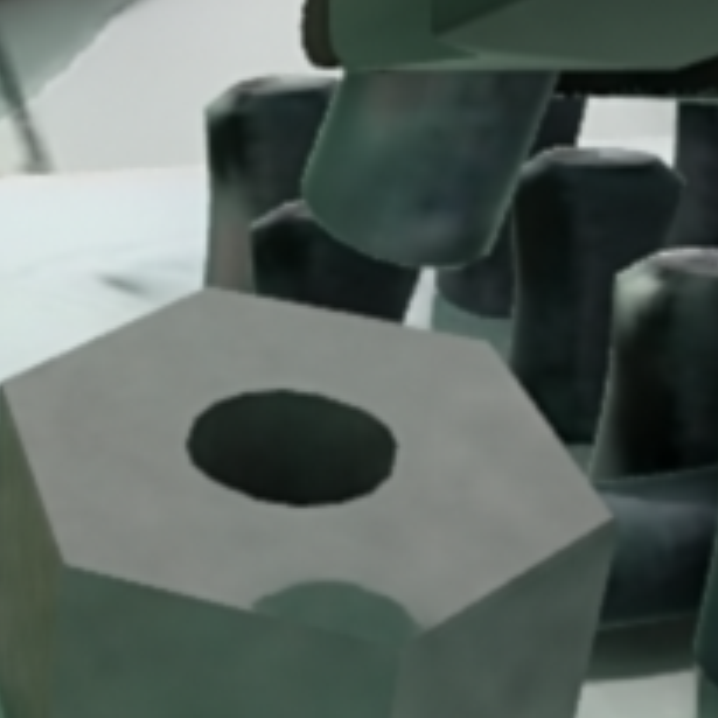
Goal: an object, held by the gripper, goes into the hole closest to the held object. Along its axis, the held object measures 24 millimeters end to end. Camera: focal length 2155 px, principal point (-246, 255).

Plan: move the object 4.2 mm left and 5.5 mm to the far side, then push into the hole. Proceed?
Not yet. Tilt the object's back end 12° left and 5° to the near side, pivoting on its bottom. Then make that move, and guide it straight in.
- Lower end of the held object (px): (391, 223)
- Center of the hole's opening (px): (291, 445)
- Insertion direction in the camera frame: [0.03, 0.86, 0.51]
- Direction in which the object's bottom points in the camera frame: [-0.19, 0.85, 0.49]

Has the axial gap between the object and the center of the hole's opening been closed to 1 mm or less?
No
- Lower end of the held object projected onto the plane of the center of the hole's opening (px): (351, 504)
